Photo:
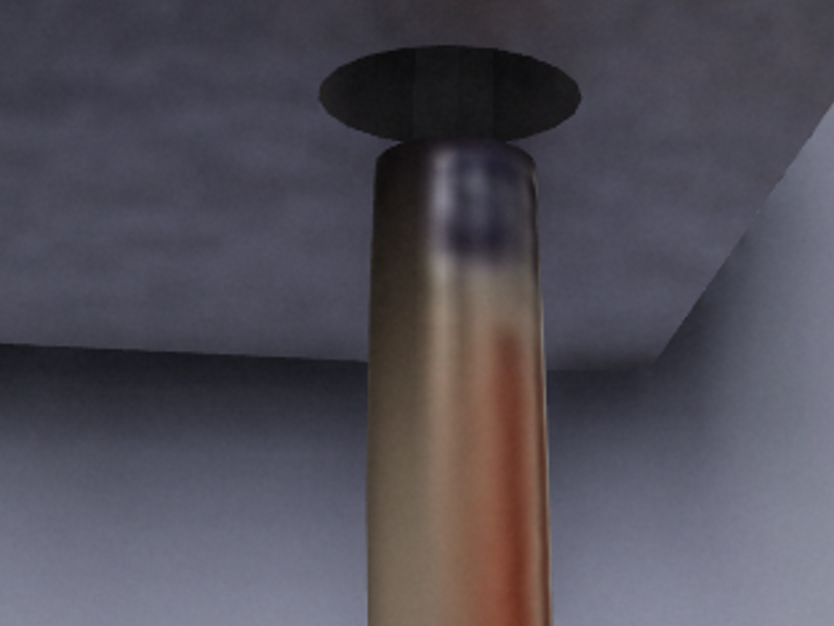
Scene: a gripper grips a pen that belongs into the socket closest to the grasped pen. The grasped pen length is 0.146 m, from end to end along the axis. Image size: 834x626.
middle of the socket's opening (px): [450, 98]
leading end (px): [455, 165]
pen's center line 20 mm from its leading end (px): [461, 501]
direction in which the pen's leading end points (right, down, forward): [-0.02, -0.99, 0.15]
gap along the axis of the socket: 3.2 mm
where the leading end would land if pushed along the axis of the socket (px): [455, 112]
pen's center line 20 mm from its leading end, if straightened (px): [452, 502]
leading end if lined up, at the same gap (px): [449, 152]
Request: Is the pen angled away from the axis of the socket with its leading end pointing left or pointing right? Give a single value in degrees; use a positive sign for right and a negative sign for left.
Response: -1.4
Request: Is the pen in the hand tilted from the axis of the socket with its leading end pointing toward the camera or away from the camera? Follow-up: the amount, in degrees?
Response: away, 0.9 degrees
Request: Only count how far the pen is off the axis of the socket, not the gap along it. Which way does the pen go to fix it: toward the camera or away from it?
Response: Toward the camera, 1.9 mm.
